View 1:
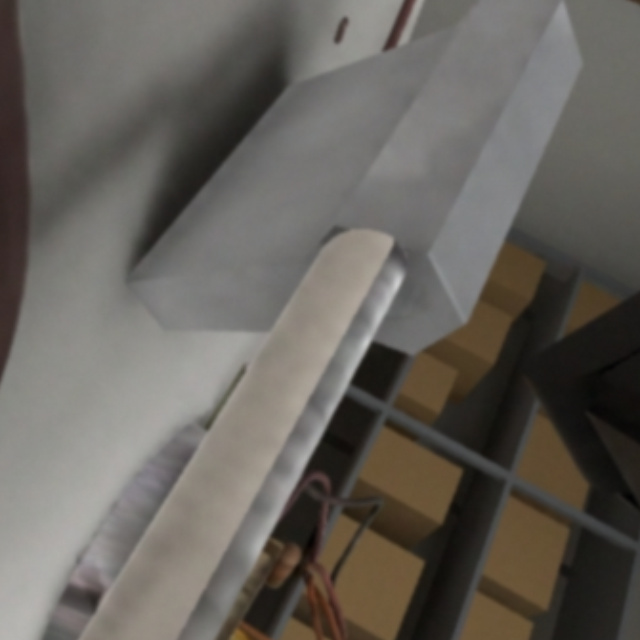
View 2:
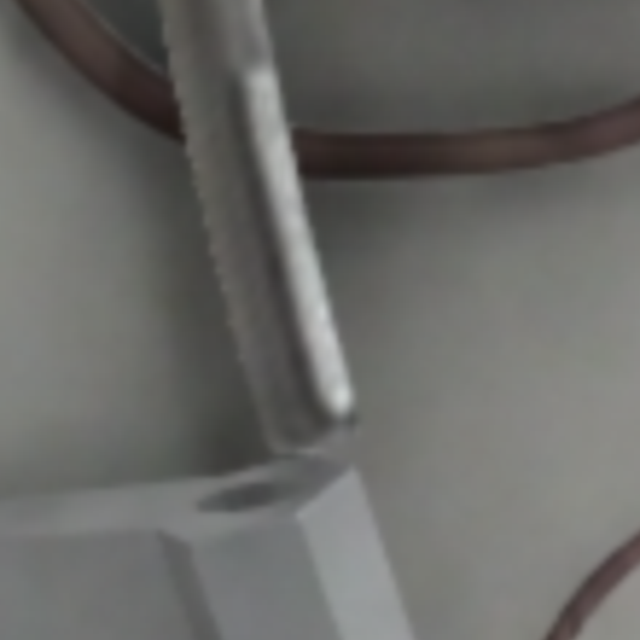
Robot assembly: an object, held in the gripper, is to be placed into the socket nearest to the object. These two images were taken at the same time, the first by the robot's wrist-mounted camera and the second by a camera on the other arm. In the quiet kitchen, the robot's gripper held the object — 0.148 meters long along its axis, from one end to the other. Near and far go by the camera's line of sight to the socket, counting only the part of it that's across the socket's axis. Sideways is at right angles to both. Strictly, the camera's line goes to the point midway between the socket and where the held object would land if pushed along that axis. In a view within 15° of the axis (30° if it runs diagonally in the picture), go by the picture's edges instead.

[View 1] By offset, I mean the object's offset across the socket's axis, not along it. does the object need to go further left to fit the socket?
no
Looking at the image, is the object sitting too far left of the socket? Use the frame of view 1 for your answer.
Yes
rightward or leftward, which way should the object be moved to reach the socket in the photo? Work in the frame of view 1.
rightward
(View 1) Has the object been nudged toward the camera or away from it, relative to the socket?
Toward it
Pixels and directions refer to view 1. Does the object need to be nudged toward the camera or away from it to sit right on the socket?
Away from it
